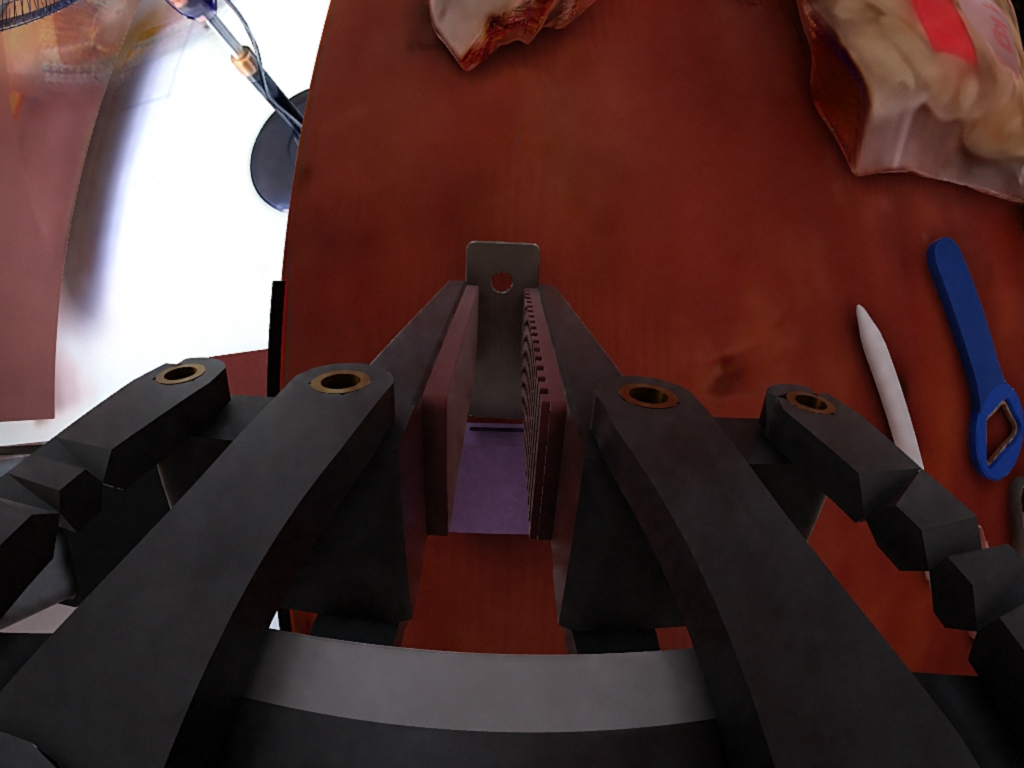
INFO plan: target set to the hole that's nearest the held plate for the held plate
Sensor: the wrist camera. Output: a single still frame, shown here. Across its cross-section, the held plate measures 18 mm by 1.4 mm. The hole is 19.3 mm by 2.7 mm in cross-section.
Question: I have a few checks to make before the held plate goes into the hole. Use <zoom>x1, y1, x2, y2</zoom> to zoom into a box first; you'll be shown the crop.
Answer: <zoom>330, 210, 640, 520</zoom>
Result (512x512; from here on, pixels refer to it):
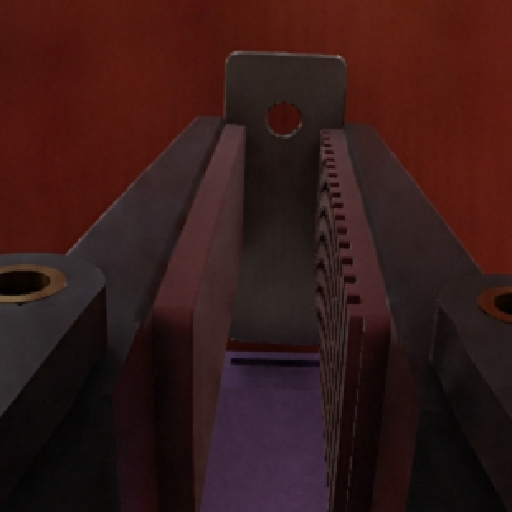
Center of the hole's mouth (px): (287,362)
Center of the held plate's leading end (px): (275,342)
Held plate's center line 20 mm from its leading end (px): (279,230)
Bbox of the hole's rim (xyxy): [229, 358, 344, 367]
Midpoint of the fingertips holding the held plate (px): (280,197)
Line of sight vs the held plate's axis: 61.2°
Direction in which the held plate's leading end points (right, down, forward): [-0.05, 0.91, 0.42]
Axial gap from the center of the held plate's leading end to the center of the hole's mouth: 3.8 mm
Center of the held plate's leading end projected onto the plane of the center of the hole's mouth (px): (274,363)

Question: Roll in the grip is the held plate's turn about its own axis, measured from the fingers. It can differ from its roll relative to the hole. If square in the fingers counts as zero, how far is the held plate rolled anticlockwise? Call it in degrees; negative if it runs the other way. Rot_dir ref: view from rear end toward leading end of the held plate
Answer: -1.4

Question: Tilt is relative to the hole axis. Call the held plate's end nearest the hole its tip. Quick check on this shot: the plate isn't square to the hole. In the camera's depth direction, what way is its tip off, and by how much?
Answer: Away from the camera, 6.1°

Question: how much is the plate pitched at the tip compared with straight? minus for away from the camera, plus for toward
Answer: -6.1°
